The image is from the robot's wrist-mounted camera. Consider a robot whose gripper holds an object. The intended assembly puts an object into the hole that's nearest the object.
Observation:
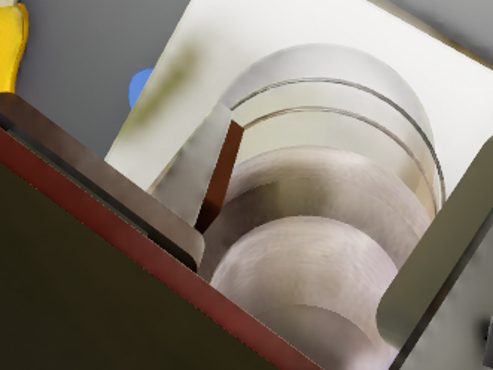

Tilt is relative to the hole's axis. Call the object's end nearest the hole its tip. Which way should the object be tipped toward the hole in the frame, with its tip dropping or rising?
dropping
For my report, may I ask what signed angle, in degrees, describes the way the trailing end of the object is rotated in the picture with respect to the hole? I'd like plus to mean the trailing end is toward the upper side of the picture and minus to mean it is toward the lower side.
-8°
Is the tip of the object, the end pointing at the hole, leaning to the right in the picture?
Yes
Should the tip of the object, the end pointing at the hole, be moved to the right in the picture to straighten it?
No
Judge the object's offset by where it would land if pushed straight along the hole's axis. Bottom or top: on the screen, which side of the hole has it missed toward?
bottom
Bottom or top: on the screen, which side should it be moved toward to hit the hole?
top
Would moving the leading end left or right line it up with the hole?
Right
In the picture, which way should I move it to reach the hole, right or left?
right
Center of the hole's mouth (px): (319,160)
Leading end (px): (315,200)
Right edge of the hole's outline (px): (435,159)
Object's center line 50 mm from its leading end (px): (305,320)
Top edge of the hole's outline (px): (319,42)
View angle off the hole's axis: 12 degrees
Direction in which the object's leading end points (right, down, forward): [0.05, -0.22, 0.97]
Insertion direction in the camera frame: [-0.06, -0.09, 0.99]
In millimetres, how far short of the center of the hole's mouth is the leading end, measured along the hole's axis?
Hard to tell when looking along the axis: probably 9 to 32 mm. A look from the side would settle it.
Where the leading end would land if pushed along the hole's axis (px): (307,176)
